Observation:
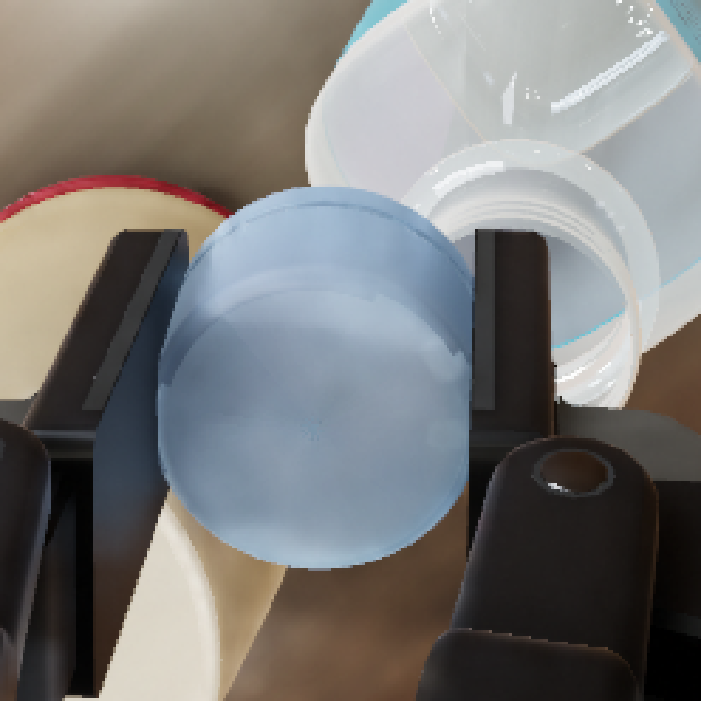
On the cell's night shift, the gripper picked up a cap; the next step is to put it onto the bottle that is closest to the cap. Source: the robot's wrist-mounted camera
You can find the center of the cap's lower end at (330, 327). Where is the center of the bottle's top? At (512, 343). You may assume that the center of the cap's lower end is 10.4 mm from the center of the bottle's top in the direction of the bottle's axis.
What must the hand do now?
Tilt the cap's rear end 6° to the left and 6° toward the viewer, pivoting on its leading end. Move the cap 18.5 mm to the right and 1.7 mm away from the viewer. Then slide it straight on.
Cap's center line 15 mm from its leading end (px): (315, 422)
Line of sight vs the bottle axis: 25°
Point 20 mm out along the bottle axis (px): (501, 442)
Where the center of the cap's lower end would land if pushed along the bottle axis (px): (346, 283)
